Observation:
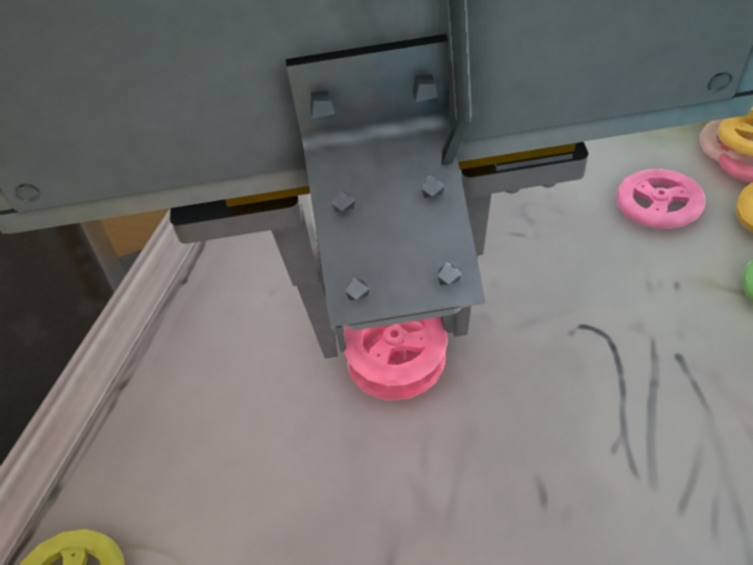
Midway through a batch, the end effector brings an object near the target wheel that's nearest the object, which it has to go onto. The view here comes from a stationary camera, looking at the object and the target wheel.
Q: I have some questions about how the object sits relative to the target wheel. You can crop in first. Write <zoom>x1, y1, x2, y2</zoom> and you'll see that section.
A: <zoom>270, 260, 480, 470</zoom>
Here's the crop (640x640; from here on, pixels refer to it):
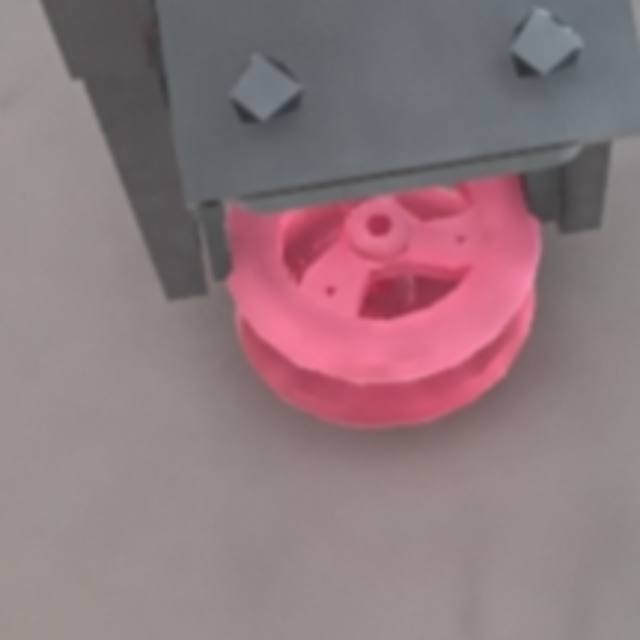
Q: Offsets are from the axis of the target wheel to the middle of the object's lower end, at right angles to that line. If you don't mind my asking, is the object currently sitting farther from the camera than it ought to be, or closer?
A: closer
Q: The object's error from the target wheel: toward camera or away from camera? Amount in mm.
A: Toward camera, 5.1 mm.
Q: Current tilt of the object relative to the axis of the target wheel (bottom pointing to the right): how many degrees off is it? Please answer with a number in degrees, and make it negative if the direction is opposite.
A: -1
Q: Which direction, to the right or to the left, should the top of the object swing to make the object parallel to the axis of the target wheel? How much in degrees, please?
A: 1° left
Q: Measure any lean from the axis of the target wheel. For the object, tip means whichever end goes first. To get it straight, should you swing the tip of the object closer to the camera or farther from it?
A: closer
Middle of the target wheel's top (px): (382, 285)
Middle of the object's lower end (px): (382, 254)
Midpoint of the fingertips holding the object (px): (371, 194)
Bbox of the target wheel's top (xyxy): [238, 176, 528, 401]
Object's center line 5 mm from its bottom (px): (379, 225)
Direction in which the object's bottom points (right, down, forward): [0.08, 0.60, 0.79]
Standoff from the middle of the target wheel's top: 10.7 mm
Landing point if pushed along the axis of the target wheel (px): (392, 323)
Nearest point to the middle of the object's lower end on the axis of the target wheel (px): (372, 215)
